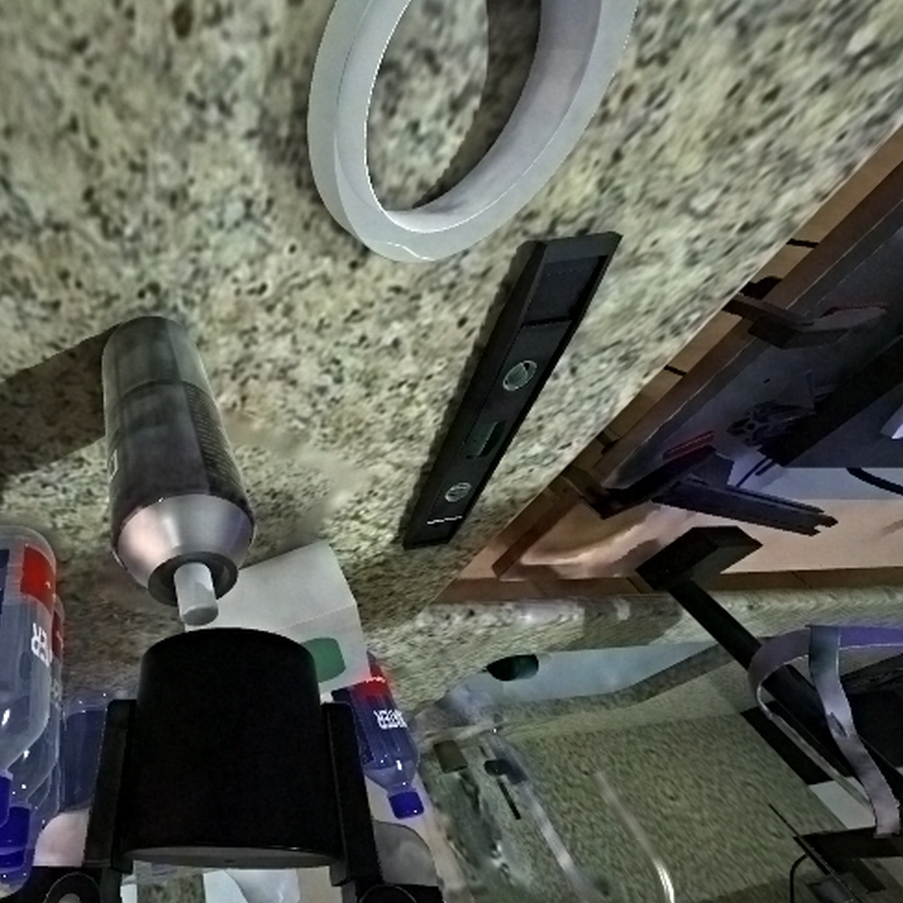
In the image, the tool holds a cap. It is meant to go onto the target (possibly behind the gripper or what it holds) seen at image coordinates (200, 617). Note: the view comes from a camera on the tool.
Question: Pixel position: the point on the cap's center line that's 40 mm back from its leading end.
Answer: [229, 825]

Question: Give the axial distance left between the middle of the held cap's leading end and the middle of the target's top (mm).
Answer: 15.6 mm

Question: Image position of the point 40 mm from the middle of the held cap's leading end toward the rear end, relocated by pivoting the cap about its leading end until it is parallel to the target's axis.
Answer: [260, 822]

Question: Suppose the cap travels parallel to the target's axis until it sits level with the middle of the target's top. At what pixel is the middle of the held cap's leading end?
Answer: [217, 625]

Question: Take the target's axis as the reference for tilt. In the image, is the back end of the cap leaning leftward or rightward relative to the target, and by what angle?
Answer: Leftward, 11°

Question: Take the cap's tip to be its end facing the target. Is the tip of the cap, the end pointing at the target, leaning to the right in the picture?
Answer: Yes

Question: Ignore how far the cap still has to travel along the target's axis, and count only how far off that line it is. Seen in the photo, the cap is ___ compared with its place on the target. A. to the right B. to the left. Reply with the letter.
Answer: A

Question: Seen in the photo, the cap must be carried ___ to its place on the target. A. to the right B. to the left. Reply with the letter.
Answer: B

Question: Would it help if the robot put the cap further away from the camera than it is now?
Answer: No

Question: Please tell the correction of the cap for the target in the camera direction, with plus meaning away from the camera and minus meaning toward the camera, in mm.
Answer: -6.4 mm
